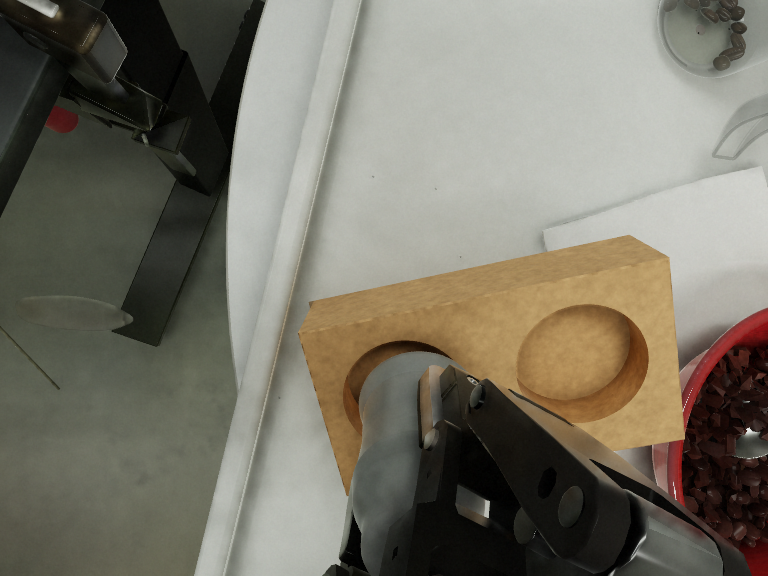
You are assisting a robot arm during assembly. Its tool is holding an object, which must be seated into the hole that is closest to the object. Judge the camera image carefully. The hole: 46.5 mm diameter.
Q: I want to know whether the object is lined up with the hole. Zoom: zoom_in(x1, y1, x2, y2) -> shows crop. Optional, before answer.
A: zoom_in(280, 270, 560, 550)
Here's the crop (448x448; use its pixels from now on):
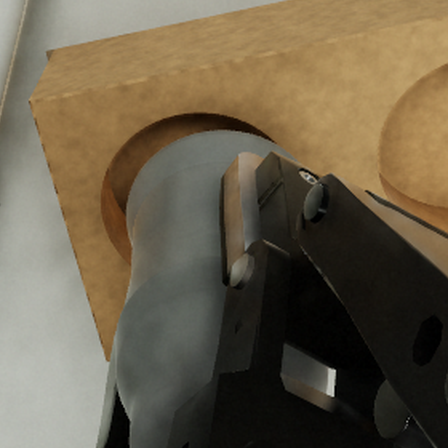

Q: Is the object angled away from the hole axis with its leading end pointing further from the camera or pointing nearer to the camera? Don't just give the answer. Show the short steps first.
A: If it were straight, the object would be seen about 29° from end-on
It's seen about 33° from end-on
Its back end leans 33 - 29 = 4° further from the camera, so its leading end points nearer to the camera
=> nearer

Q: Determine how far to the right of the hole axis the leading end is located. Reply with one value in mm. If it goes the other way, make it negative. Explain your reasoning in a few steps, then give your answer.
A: Leading end at [223, 215], hole at [200, 205]
Gap along the axis ≈ 4.2 mm
Pushed straight in, it lands at [223, 206]
Its miss has a component of 22.5 px to the right
Scale that way ≈ 4.33 px/mm
Offset = 22.5 / 4.33 = 5.2 mm
=> 5.2

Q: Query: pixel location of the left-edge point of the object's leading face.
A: [127, 213]

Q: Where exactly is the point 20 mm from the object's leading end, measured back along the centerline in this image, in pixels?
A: [222, 268]

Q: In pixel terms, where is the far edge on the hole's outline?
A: [201, 292]

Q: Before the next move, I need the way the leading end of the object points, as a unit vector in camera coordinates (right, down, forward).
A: [0.07, -0.36, 0.93]
